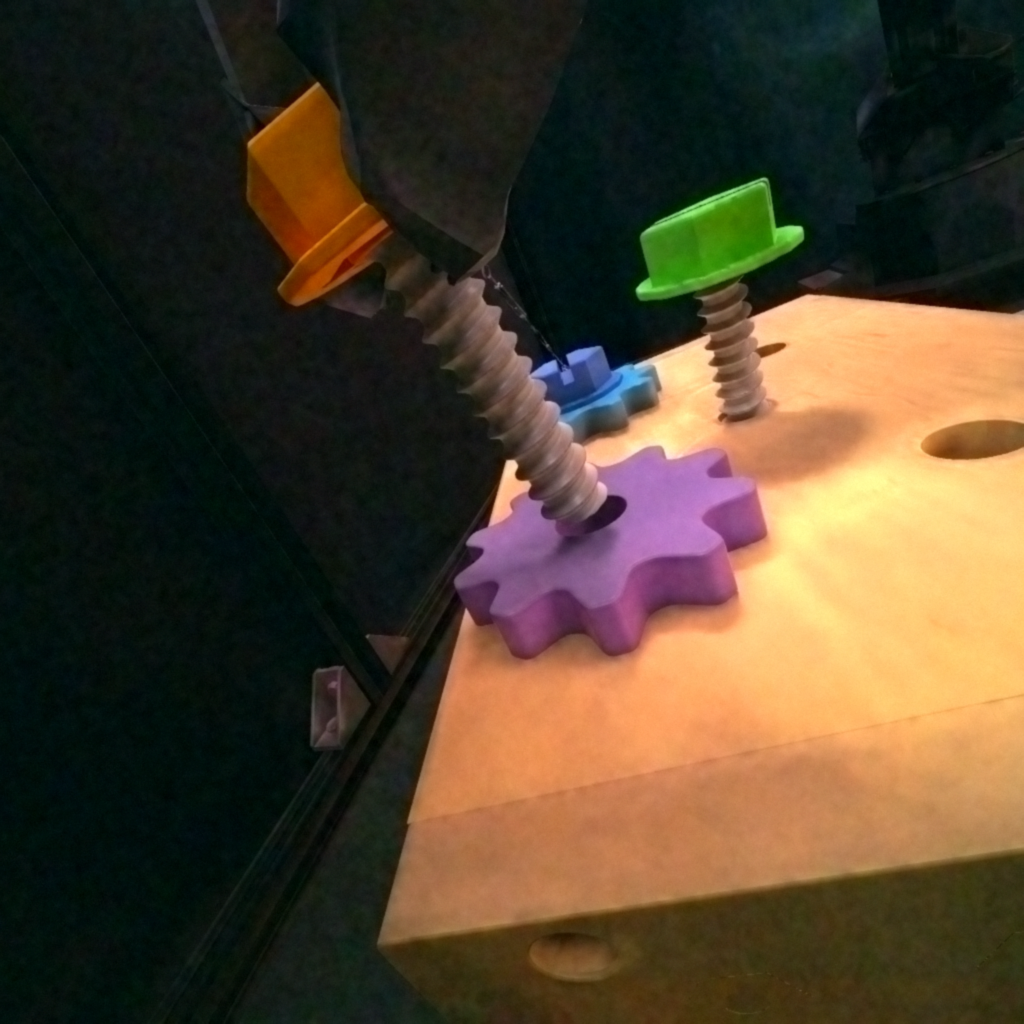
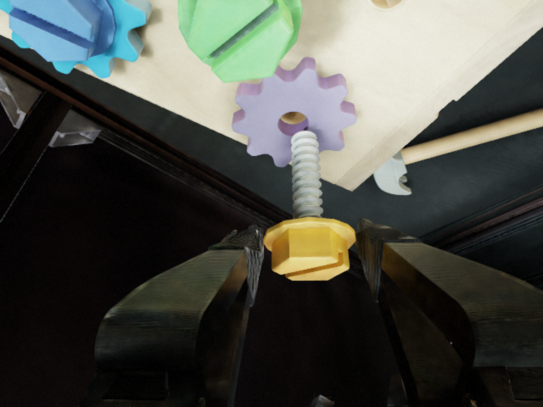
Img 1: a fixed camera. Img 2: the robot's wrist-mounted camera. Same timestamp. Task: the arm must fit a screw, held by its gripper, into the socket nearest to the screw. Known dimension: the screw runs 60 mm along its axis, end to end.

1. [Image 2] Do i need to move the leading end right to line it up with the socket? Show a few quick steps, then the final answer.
Leading end at (303, 137), socket at (293, 124)
Gap along the axis ≈ 4.9 mm
Pushed straight in, it lands at (303, 130)
Its miss has a component of 10.1 px right
Scale that way ≈ 2.3 px/mm
Offset = 10.1 / 2.3 = 4.4 mm
So: No
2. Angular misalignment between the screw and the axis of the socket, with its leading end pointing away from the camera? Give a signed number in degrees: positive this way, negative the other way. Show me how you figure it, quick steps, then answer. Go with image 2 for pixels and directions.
If it were straight, the screw would be seen about 41° from end-on
It's seen about 51° from end-on
Its tail end leans 51 - 41 = 10° away from the camera, so its leading end points towards the camera
So: -10
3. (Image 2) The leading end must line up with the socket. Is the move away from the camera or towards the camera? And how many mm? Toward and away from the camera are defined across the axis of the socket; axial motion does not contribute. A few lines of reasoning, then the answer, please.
Image 2: leading end at (303, 137), socket at (293, 124)
Image 1: leading end at (578, 504), socket at (589, 514)
Let g be the gap along the axis, d the offset away from image 2's camera, and s the offset to the right in image 2
s ≈ 4.4 mm
In image 2 it looks 5.8 mm out along the axis: 0.62 g + 0.78 d - 0.02 s = 5.8
In image 1 it looks 2.1 mm out along the axis: 0.91 g - 0.2 d - 0.37 s = 2.1
Solving: g = 4.9 mm, d = 3.7 mm
So: Towards, 3.7 mm
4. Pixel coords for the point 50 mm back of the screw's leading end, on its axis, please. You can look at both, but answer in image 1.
(386, 203)
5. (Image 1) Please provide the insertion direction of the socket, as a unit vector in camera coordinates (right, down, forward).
[0.40, 0.84, 0.36]
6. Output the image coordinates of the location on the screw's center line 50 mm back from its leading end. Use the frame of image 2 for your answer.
(308, 245)
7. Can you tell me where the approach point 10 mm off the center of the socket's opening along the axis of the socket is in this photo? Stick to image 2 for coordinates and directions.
(293, 139)
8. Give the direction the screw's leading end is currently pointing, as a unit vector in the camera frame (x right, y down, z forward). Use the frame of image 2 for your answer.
[0.01, -0.87, 0.49]
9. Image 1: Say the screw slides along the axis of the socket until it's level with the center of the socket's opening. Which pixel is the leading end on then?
(589, 529)
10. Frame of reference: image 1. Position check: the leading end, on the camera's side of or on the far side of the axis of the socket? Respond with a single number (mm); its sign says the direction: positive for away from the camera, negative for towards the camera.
-5.6
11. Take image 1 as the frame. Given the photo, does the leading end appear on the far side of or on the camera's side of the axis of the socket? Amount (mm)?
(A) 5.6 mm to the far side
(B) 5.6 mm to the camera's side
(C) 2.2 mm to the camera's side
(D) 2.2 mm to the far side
B
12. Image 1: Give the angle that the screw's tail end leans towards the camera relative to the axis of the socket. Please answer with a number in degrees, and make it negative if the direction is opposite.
5
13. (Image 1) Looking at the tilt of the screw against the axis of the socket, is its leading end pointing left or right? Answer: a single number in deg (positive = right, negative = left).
9
